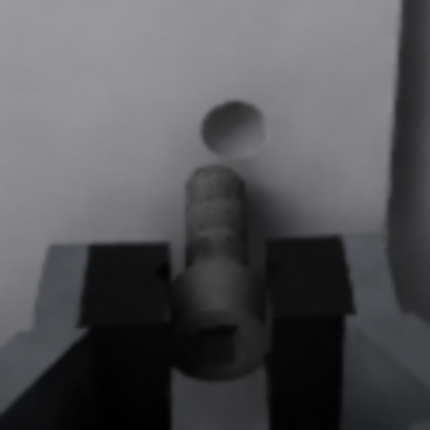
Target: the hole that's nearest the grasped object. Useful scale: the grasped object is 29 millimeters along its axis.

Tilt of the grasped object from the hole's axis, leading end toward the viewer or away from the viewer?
toward
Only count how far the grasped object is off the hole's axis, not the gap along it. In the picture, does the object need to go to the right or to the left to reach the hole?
It needs to go to the right.
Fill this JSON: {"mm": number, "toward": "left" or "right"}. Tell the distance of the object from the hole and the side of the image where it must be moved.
{"mm": 3.0, "toward": "right"}
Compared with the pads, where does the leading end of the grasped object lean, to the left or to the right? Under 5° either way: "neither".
neither
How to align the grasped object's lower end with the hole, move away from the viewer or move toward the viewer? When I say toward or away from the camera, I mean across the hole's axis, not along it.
toward
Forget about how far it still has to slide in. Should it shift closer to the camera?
Yes
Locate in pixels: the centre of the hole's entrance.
(234, 131)
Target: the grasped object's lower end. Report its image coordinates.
(215, 185)
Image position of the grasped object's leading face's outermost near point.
(214, 162)
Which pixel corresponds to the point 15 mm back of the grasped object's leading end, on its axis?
(216, 264)
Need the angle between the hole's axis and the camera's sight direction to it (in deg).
32
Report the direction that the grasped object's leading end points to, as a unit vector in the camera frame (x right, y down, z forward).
[-0.08, -0.52, 0.85]
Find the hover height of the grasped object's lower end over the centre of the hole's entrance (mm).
1.8
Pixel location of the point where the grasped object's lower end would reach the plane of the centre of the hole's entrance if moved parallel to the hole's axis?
(215, 178)
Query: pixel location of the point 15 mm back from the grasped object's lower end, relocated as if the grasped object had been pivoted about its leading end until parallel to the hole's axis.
(217, 254)
